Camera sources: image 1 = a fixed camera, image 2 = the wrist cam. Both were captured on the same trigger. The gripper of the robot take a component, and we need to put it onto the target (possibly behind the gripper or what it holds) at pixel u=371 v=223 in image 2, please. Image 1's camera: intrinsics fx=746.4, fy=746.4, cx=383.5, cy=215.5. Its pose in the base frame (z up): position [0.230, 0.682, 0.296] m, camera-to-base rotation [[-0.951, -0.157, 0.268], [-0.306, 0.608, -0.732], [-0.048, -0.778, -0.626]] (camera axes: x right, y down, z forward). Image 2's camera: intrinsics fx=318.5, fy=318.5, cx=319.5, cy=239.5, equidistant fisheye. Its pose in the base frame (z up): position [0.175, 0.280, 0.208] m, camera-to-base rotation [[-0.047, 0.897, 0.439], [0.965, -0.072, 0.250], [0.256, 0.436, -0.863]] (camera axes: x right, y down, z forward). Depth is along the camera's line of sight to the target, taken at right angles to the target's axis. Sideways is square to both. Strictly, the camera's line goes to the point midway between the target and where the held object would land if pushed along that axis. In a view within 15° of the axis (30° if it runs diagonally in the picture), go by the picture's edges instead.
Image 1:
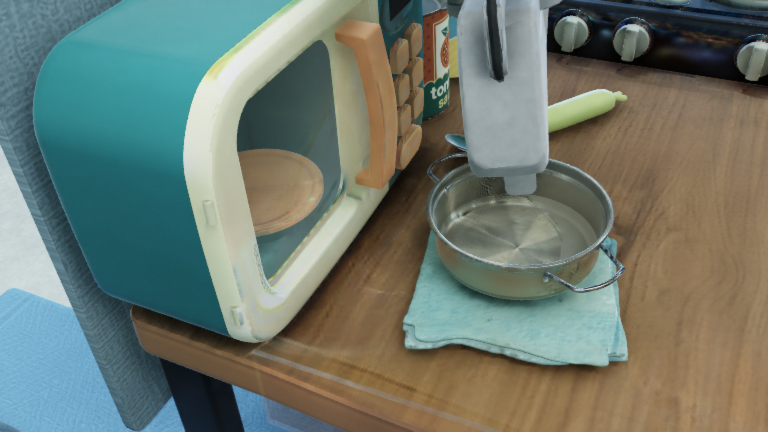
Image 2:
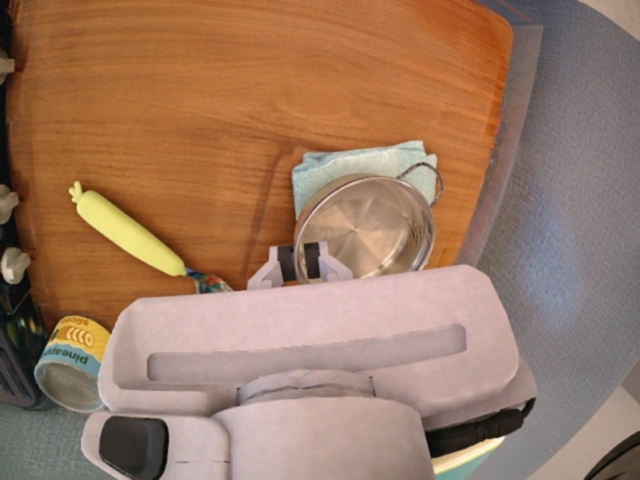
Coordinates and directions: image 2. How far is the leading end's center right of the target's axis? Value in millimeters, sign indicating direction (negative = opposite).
-13.2
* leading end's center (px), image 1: (516, 248)
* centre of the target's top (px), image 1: (514, 274)
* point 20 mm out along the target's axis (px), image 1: (517, 247)
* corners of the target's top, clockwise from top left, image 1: (435, 204), (614, 222), (617, 365), (399, 335)
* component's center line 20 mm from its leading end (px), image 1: (517, 220)
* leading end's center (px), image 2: (353, 230)
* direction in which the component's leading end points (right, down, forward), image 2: [-0.25, -0.46, 0.85]
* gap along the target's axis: 5.4 mm
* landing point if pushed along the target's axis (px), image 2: (351, 227)
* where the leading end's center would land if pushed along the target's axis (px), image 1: (515, 255)
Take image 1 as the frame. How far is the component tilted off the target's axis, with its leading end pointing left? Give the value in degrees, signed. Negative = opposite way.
-1
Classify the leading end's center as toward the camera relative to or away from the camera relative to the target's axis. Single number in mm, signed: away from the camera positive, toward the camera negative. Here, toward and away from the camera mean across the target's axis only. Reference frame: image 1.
16.3
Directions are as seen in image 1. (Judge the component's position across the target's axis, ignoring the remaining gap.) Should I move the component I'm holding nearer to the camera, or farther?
I should move it nearer.
